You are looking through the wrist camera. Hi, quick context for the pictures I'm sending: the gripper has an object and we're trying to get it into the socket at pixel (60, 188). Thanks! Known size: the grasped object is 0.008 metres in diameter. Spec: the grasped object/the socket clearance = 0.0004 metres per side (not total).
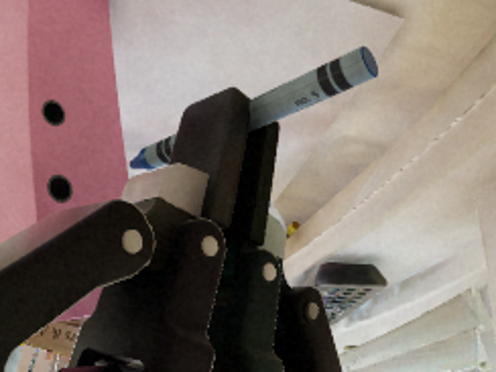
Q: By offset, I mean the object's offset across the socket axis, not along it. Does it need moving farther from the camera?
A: No.
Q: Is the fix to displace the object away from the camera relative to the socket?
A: No
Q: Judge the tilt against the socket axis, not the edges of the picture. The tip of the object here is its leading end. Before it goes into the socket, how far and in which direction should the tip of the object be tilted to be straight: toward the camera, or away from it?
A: 3° toward the camera
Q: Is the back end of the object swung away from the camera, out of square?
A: No
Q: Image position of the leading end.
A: (131,165)
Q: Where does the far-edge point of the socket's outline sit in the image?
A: (68,185)
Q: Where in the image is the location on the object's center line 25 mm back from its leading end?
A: (178,146)
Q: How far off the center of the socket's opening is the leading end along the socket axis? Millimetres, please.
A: 29 mm
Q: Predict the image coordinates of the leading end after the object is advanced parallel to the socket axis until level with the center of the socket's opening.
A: (85,184)
